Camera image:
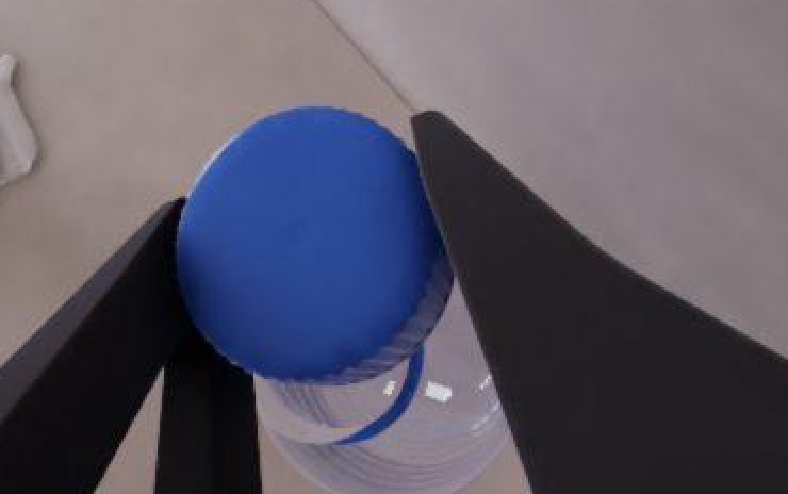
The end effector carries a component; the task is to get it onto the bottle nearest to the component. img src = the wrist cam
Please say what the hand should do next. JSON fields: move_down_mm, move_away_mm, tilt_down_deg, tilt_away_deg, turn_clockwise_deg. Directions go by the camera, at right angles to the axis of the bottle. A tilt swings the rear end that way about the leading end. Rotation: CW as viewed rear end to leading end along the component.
{"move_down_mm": 12.6, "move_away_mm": 6.4, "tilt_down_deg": 2, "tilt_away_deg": -2, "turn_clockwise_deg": 0}

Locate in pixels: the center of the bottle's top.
(314, 348)

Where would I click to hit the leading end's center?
(332, 252)

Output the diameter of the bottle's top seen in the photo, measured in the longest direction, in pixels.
182 px

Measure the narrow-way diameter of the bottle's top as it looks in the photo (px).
161 px

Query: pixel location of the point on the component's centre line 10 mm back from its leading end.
(304, 234)

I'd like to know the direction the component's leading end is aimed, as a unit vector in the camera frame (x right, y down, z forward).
[0.30, 0.37, 0.88]

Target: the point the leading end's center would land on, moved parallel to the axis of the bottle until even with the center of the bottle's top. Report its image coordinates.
(367, 270)
